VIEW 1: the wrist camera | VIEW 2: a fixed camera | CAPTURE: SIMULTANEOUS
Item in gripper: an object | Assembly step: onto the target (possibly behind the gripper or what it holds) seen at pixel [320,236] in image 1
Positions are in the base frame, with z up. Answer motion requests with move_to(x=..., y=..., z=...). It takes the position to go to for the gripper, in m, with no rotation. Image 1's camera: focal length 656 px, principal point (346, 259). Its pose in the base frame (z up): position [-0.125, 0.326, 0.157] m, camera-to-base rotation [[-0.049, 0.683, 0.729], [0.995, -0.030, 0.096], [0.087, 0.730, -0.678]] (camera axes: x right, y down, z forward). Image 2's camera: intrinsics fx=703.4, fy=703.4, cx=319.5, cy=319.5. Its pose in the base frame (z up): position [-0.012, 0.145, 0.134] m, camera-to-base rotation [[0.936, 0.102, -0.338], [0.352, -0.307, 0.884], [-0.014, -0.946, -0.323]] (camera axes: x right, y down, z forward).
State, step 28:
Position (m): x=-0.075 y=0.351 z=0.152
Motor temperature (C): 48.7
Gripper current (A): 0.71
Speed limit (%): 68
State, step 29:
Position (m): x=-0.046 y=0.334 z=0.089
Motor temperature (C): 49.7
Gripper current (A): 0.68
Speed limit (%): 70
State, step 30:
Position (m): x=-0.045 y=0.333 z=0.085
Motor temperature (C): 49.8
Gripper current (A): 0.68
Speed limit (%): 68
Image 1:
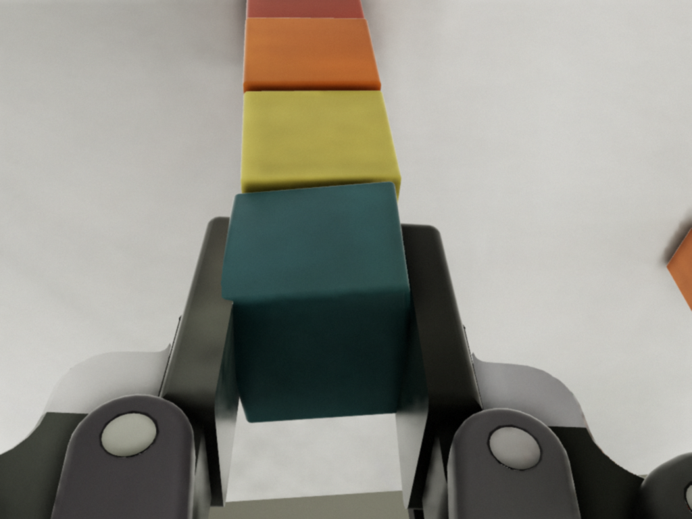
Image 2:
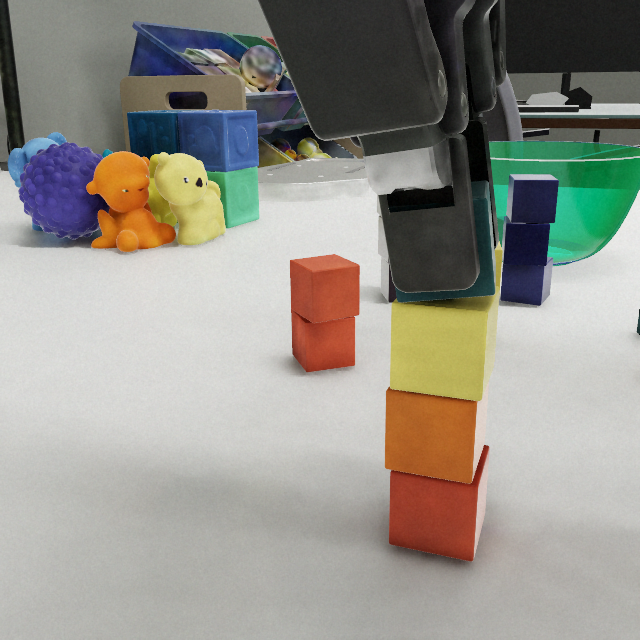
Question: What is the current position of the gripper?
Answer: x=-0.045 y=0.333 z=0.085

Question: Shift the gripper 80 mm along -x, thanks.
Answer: move_to(x=-0.125, y=0.333, z=0.085)

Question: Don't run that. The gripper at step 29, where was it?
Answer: x=-0.046 y=0.334 z=0.089
